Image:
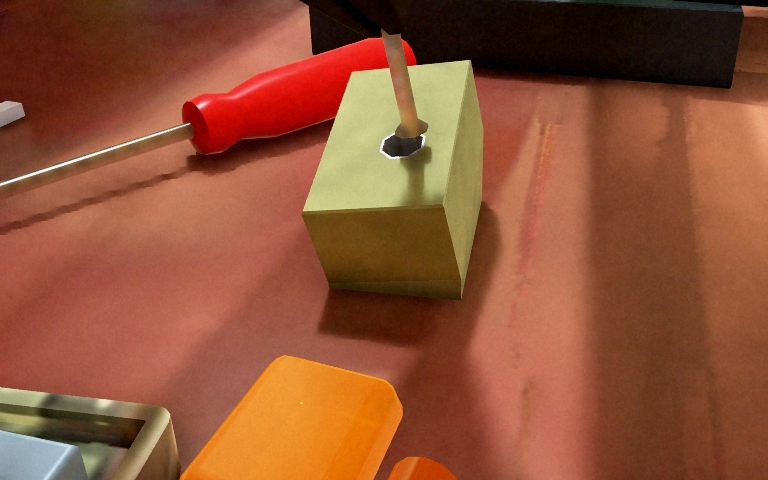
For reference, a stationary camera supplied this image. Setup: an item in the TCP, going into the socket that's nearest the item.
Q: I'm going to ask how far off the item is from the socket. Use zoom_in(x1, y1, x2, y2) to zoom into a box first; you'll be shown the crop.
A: zoom_in(340, 10, 510, 180)
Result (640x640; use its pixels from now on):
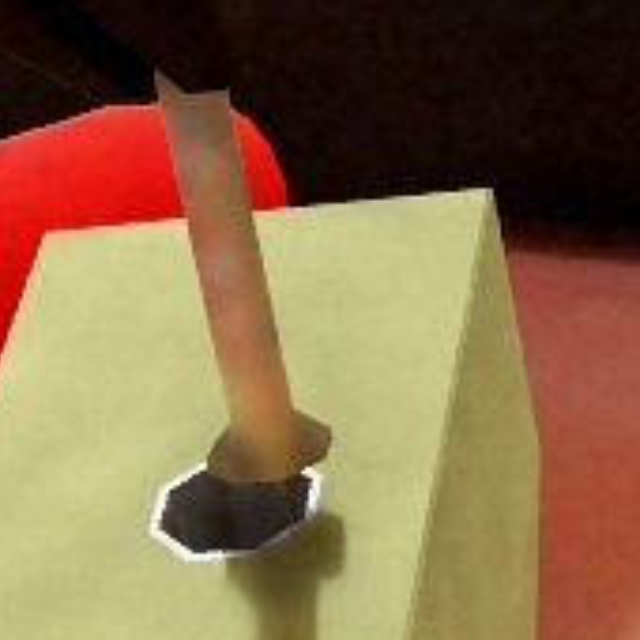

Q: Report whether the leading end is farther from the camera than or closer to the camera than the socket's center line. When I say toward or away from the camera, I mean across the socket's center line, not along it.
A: closer

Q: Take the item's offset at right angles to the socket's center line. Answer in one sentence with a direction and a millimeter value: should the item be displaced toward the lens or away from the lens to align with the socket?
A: It should be displaced 2 mm away from the lens.

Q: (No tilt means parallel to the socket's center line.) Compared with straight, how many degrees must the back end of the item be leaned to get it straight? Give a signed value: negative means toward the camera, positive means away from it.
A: -13°

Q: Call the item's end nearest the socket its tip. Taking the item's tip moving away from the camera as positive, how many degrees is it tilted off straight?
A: -13°
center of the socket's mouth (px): (235, 504)
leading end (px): (273, 469)
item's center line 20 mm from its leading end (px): (206, 157)
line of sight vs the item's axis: 67 degrees
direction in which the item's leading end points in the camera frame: [0.21, 0.85, 0.49]
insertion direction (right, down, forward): [0.22, 0.71, 0.67]
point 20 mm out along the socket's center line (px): (163, 235)
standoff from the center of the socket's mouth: 3 mm
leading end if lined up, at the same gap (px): (224, 461)
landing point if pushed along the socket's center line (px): (284, 512)
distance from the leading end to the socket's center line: 4 mm
